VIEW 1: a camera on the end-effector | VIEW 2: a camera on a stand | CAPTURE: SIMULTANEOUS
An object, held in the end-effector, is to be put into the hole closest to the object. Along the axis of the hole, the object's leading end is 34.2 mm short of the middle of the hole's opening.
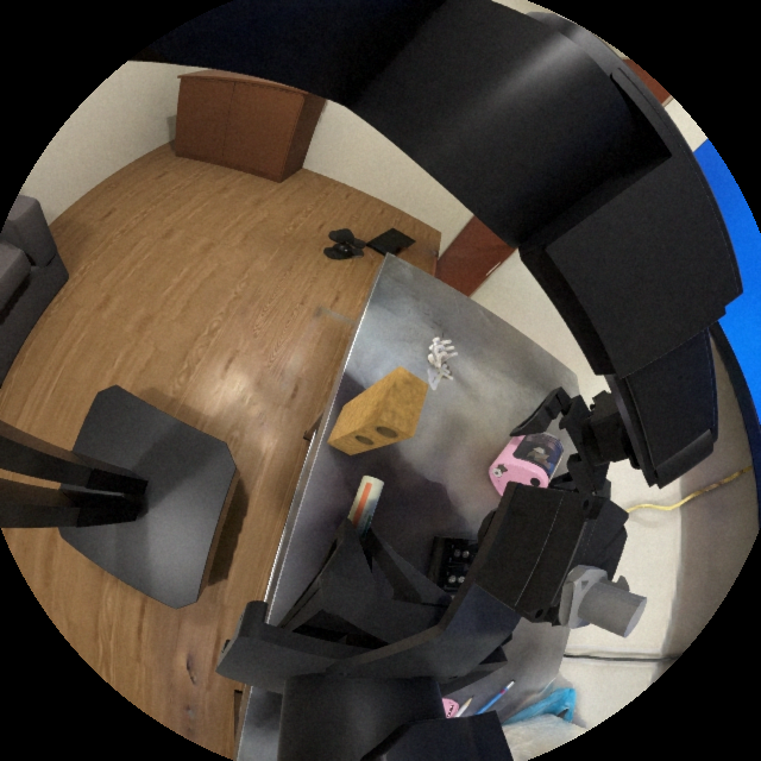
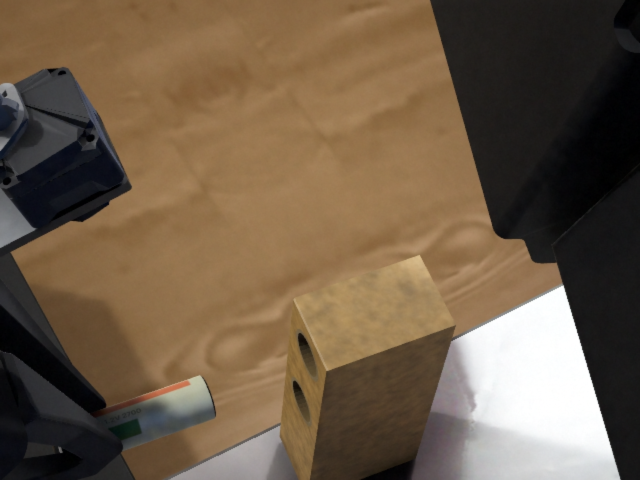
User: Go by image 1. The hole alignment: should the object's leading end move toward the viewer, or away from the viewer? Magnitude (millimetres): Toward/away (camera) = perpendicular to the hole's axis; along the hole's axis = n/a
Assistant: Toward, 0.1 mm
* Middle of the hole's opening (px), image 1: (386, 432)
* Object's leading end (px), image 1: (373, 478)
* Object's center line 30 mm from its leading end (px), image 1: (358, 521)
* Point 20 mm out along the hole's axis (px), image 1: (377, 458)
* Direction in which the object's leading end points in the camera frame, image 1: [0.31, -0.78, 0.54]
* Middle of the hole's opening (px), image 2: (307, 355)
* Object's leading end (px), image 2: (209, 396)
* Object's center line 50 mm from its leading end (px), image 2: (53, 450)
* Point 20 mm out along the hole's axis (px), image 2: (248, 376)
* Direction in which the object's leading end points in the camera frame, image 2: [0.92, -0.30, 0.27]
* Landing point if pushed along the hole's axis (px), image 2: (310, 360)
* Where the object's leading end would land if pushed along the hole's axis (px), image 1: (390, 433)
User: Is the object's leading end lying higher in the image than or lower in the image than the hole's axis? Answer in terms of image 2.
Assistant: Lower
